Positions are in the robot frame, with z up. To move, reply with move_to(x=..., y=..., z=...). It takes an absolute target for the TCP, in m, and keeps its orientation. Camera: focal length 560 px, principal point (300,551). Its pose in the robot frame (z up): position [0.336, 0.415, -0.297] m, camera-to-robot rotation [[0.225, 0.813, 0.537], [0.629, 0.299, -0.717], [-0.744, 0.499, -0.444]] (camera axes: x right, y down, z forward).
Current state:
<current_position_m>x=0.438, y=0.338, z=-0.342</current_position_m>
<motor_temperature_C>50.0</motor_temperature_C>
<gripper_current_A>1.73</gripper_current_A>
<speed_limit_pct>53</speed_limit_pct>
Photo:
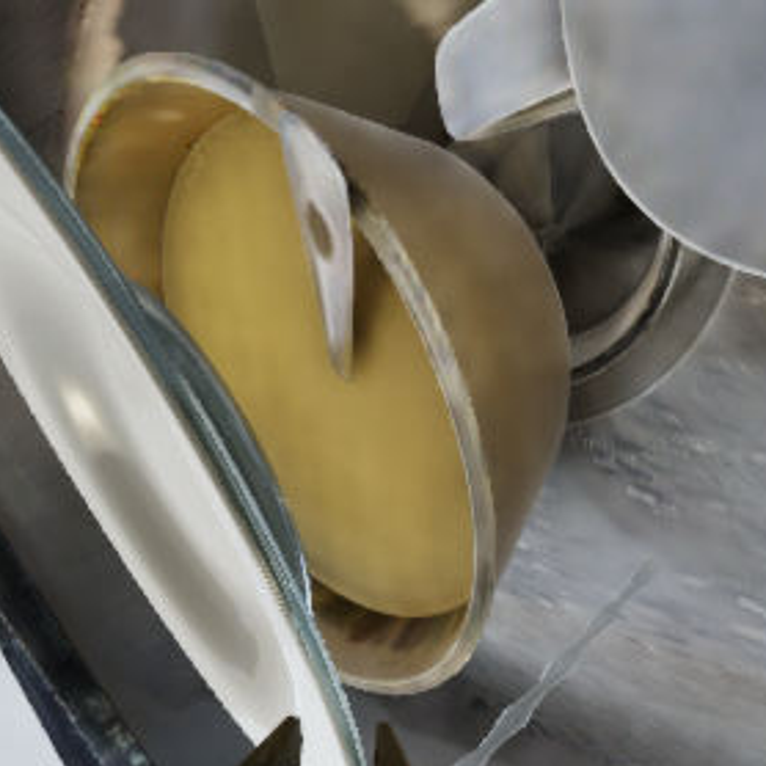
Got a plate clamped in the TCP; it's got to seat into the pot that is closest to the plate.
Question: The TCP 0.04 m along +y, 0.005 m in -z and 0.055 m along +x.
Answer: move_to(x=0.493, y=0.378, z=-0.347)
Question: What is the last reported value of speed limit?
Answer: 53%
